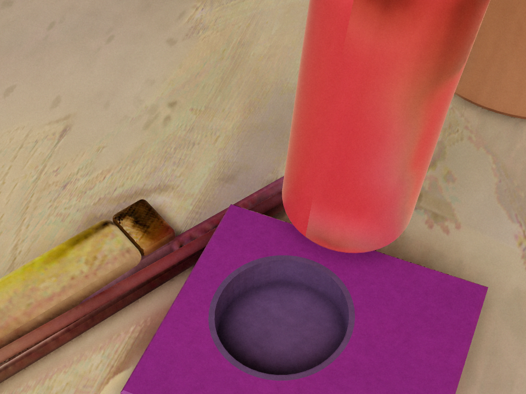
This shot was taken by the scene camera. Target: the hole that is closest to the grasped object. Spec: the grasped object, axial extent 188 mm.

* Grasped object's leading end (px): (347, 200)
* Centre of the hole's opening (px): (282, 314)
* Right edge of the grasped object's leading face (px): (413, 209)
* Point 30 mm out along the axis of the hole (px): (284, 250)
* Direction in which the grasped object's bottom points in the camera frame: [-0.11, 0.56, 0.82]
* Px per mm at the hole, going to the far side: 3.0
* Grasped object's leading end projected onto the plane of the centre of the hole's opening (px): (341, 251)
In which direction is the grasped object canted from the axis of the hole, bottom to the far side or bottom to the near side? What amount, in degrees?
Far side, 1°
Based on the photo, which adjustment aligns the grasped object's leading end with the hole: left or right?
Left
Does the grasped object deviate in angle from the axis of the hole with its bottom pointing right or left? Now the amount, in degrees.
Left, 5°
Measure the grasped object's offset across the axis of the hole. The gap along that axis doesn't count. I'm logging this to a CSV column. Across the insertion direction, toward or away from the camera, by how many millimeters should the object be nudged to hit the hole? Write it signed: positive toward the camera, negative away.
24
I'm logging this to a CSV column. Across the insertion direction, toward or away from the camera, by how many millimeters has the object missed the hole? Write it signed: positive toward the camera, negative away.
-24
